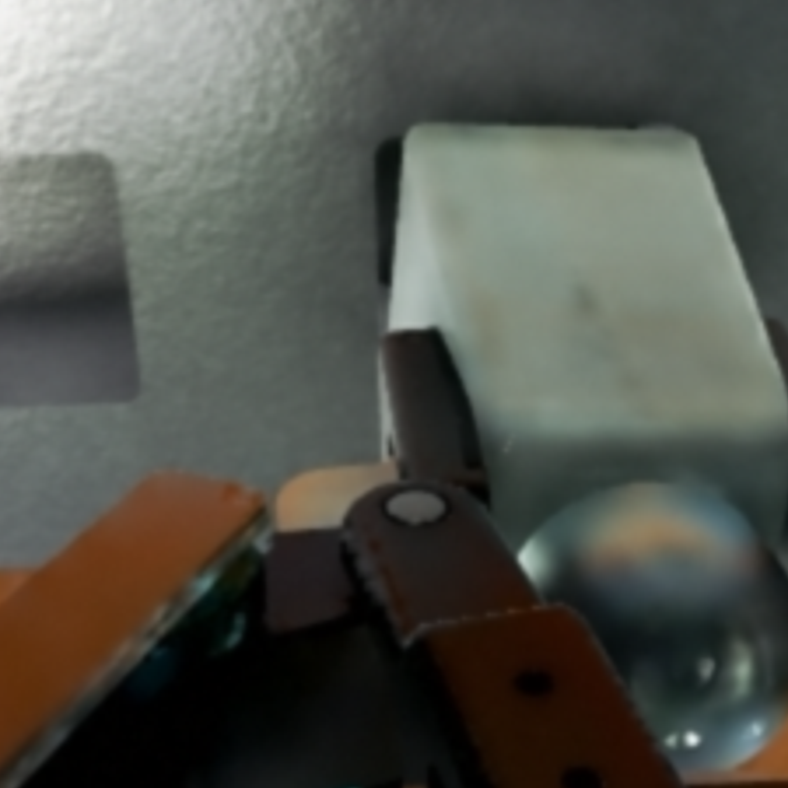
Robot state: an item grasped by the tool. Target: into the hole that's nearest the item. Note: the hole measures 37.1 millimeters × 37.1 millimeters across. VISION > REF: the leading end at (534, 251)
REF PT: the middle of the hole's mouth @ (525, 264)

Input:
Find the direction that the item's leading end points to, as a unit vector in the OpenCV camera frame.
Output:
[-0.02, -0.50, 0.86]

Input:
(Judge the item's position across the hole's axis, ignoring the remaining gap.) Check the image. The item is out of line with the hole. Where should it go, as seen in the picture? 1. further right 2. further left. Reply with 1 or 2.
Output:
2

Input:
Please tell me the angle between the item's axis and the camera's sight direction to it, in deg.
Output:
31

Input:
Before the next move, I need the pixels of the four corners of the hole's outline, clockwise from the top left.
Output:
(373, 138), (684, 123), (664, 379), (381, 391)

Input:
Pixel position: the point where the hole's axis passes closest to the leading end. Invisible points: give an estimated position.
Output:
(528, 275)

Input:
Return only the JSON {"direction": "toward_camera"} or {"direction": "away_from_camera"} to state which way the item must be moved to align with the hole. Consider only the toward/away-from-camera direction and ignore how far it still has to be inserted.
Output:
{"direction": "away_from_camera"}

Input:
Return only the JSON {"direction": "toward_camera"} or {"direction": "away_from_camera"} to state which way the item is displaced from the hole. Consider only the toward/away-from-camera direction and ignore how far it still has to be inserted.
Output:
{"direction": "toward_camera"}

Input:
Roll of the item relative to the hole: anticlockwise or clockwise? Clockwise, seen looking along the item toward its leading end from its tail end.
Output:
Clockwise

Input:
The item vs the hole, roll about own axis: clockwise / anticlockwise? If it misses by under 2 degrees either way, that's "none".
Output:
Clockwise

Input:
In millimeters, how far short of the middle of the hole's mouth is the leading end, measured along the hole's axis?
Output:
2.7 mm

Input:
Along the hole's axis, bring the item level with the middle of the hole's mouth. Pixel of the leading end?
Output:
(531, 241)

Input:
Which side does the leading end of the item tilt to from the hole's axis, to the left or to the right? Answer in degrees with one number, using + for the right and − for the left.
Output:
-1

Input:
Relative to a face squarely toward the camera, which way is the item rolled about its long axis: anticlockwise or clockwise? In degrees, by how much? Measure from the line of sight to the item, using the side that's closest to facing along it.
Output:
21 degrees clockwise

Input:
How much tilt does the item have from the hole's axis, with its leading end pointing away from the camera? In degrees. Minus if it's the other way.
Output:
0
